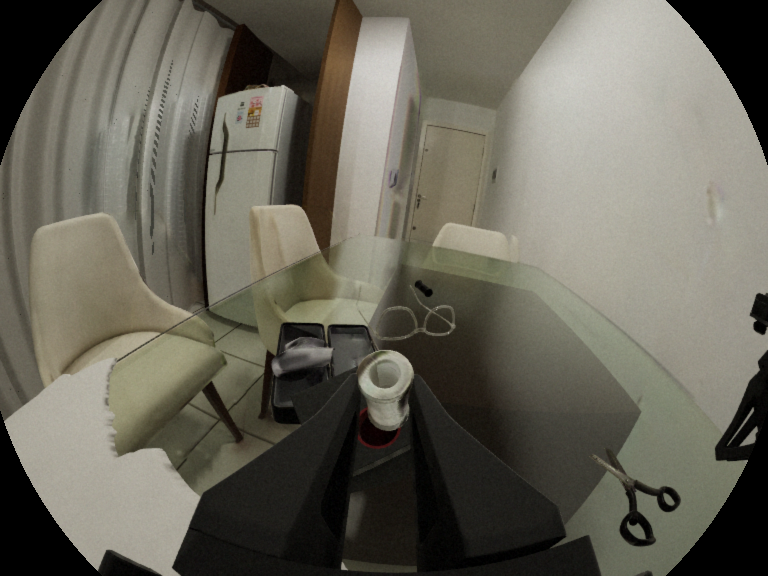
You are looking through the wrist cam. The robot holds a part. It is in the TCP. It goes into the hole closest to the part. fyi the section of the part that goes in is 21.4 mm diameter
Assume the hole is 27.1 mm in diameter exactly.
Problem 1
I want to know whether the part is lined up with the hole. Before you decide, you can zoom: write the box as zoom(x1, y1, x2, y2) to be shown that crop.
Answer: zoom(350, 350, 470, 470)
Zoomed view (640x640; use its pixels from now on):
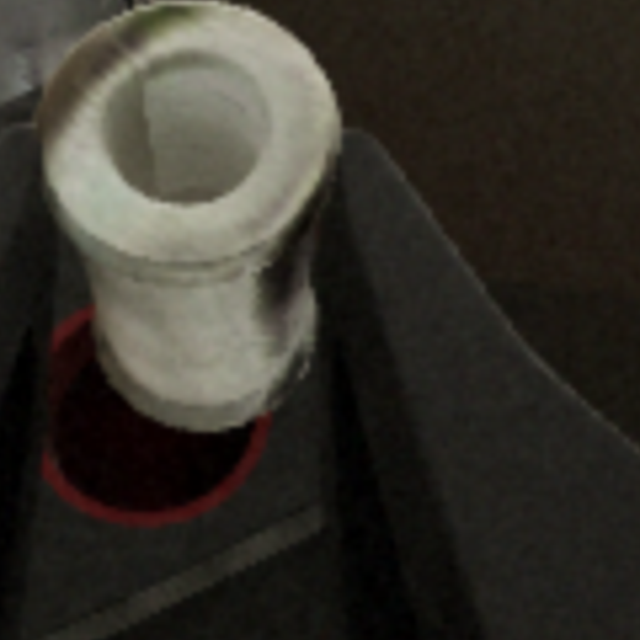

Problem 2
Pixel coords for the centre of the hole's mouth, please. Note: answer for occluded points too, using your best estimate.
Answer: [145, 406]

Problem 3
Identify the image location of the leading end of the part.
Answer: [205, 328]

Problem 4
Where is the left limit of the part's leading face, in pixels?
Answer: [96, 329]

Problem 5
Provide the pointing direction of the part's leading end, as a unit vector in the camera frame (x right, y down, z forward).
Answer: [0.05, 0.66, 0.75]

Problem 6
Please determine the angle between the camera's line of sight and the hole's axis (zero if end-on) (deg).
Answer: 13°

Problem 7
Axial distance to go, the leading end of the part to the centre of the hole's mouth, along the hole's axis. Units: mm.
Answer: Hard to tell from nearly end-on: roughly 27 to 46 mm. A look from the side would settle it.

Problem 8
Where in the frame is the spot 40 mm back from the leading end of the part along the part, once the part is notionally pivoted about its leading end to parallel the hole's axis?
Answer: [185, 189]

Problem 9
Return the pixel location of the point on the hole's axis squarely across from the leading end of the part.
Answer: [116, 324]

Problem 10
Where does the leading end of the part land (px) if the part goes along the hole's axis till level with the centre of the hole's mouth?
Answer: [217, 409]

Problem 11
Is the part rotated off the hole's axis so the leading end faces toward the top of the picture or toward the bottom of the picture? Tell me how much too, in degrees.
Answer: Down, 1°

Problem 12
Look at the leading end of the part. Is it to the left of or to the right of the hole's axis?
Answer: Right

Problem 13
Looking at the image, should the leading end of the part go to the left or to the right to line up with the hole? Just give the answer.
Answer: Left

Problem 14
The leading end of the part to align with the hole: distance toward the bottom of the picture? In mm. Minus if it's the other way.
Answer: -0.5
